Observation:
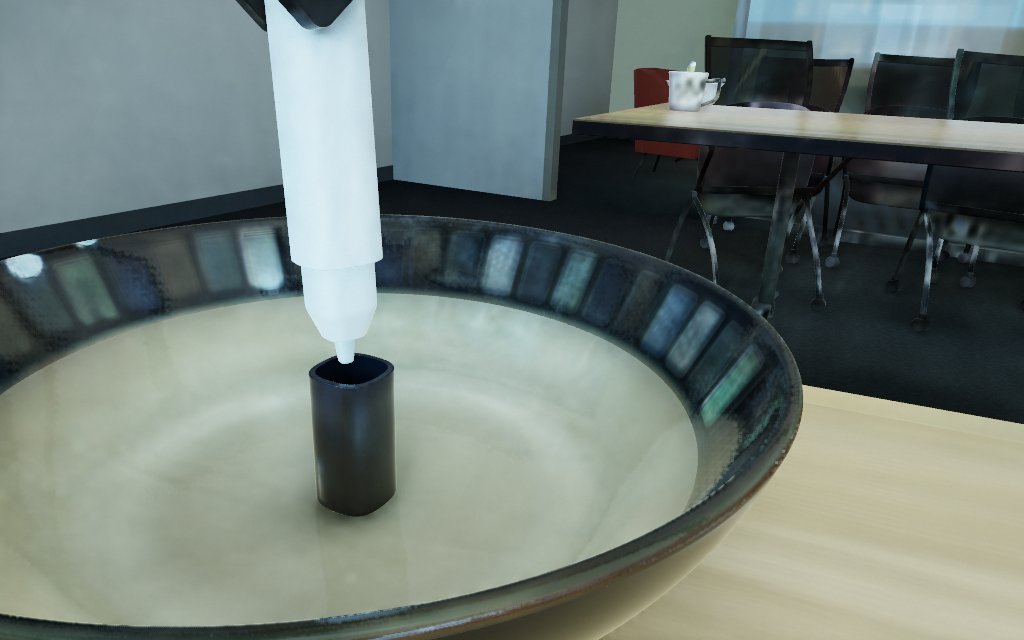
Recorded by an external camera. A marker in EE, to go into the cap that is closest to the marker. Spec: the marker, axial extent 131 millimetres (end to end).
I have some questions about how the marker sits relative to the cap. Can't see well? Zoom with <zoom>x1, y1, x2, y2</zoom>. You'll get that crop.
<zoom>260, 200, 510, 450</zoom>
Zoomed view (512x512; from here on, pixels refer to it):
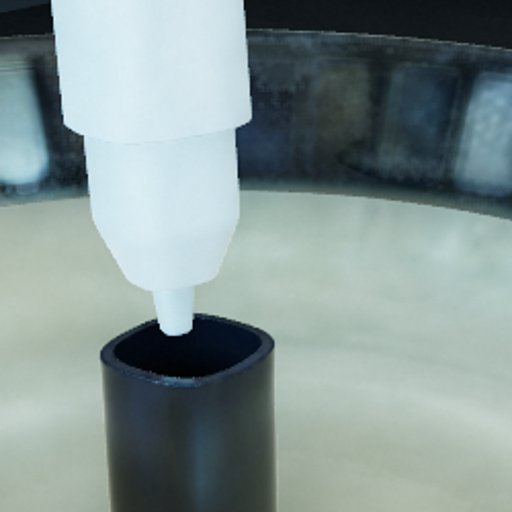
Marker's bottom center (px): (176, 334)
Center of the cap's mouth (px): (188, 347)
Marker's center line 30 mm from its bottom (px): (154, 75)
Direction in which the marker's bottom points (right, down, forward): [0.00, 0.94, 0.33]
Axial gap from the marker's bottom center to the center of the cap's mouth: 2 mm
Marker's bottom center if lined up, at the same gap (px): (187, 328)
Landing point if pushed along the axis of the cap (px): (177, 353)
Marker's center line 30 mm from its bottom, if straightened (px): (165, 76)
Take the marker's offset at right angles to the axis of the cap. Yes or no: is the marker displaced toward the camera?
Yes
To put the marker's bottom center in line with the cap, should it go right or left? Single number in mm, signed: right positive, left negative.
1
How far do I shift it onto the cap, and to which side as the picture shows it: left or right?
1 mm to the right
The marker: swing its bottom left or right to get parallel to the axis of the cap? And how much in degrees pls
Left, 2 degrees
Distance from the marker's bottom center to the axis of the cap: 2 mm
